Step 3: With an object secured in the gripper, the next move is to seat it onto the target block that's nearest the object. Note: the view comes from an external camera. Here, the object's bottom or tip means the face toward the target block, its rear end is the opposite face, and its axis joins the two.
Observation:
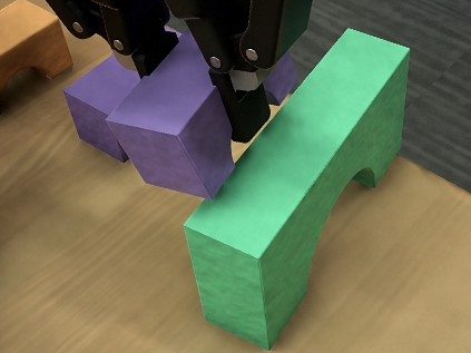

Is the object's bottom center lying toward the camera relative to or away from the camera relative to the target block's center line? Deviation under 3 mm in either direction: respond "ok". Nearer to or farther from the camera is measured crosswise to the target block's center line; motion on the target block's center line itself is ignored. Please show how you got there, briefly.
Bottom at (224, 128), target block at (309, 126)
Gap along the axis ≈ 10.2 mm
Pushed straight on, it lands at (227, 144)
Its miss has a component of 11.5 px toward the camera
Scale that way ≈ 1.56 px/mm
Offset = 11.5 / 1.56 = 7.4 mm
So: toward
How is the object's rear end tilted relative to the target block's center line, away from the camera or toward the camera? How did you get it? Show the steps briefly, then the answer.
Bottom at (224, 128)
30 mm back along its center line: (199, 77)
If it were straight, that would be at (217, 77)
The difference has a component of 2.5 px away from the camera
At about 1.59 px/mm, that's 2.5 / 1.59 = 1.6 mm
Its rear end leans asin(1.6 / 30) = 3° that way, so its bottom points toward the camera
So: away
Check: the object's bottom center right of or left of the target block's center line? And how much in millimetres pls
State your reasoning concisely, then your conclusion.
Bottom at (224, 128), target block at (309, 126)
Gap along the axis ≈ 10.2 mm
Pushed straight on, it lands at (227, 144)
Its miss has a component of 83.7 px left
Scale that way ≈ 2.21 px/mm
Offset = 83.7 / 2.21 = 37.9 mm
So: left, 37.9 mm
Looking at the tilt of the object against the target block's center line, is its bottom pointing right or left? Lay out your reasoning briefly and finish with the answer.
Bottom at (224, 128)
30 mm back along its center line: (199, 77)
If it were straight, that would be at (217, 77)
The difference has a component of 17.8 px left
At about 2.46 px/mm, that's 17.8 / 2.46 = 7.2 mm
Its rear end leans asin(7.2 / 30) = 14° that way, so its bottom points right
So: right
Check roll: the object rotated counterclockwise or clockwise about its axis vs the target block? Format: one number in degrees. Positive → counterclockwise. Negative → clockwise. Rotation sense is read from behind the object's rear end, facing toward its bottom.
1
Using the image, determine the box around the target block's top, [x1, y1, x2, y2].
[181, 27, 411, 259]
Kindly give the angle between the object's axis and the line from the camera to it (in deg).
51°
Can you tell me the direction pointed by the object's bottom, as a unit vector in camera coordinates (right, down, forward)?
[0.22, 0.68, 0.70]
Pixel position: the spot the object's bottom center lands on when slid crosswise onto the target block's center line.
(309, 110)
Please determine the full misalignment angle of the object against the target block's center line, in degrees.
14°
